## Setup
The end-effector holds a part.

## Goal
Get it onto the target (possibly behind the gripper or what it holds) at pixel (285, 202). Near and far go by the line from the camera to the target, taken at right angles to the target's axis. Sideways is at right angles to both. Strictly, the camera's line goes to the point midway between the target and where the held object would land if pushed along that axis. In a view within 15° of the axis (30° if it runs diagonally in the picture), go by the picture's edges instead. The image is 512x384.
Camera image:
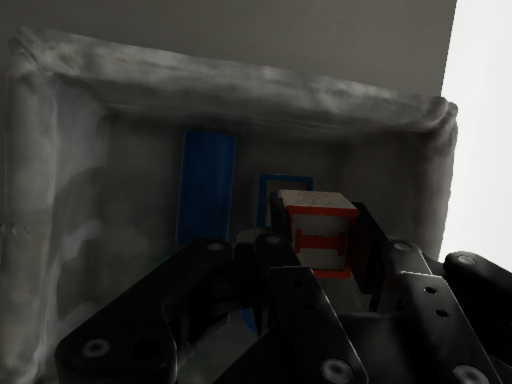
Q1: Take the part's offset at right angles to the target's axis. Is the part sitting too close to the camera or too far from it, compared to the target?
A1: Too far
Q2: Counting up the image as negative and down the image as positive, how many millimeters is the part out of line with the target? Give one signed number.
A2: +5 mm
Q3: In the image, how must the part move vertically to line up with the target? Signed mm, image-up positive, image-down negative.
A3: +5 mm
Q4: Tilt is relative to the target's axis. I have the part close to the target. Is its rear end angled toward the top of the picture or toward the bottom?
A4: Bottom
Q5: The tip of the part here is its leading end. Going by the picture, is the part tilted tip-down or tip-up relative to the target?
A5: tip-up
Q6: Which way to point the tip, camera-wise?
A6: Toward the camera.
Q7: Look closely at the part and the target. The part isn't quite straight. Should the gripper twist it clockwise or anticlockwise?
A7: clockwise
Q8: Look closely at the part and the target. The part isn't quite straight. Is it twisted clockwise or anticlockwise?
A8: anticlockwise
